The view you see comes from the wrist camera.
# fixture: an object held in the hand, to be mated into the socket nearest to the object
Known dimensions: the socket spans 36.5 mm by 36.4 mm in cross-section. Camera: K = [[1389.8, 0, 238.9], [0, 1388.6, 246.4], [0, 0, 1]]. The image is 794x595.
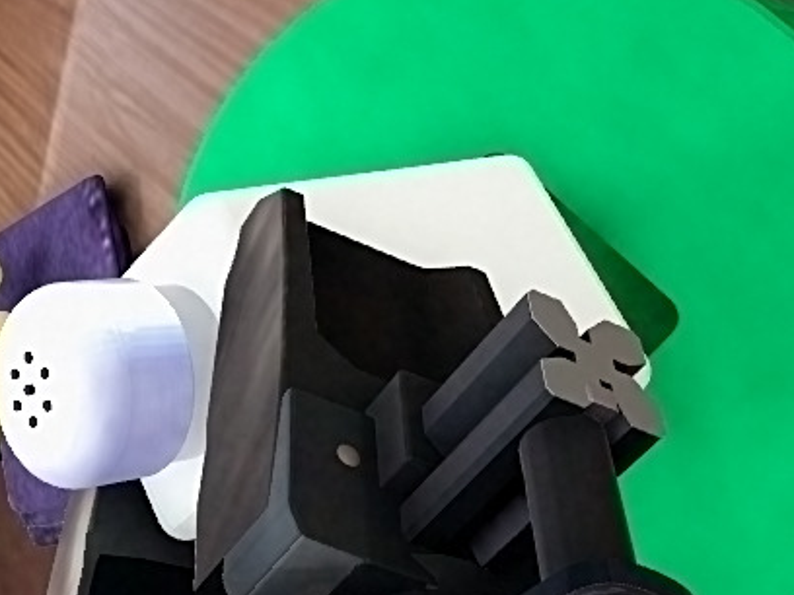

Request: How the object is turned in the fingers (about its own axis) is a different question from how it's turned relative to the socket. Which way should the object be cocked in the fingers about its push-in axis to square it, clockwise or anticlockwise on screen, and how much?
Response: anticlockwise, 7°

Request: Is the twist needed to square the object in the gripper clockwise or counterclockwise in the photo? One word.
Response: counterclockwise

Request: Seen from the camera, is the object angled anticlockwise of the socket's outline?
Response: No

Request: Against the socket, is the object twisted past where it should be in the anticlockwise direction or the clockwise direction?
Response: clockwise

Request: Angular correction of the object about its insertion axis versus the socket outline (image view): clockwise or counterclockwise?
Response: counterclockwise

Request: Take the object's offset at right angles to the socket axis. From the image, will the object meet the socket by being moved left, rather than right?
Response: Yes

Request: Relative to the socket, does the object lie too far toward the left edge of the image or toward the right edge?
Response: It lies too far toward the right edge.

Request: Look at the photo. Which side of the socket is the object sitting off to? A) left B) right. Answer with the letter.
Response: B

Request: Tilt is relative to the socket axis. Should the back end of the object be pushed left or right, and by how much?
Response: Right, 25°
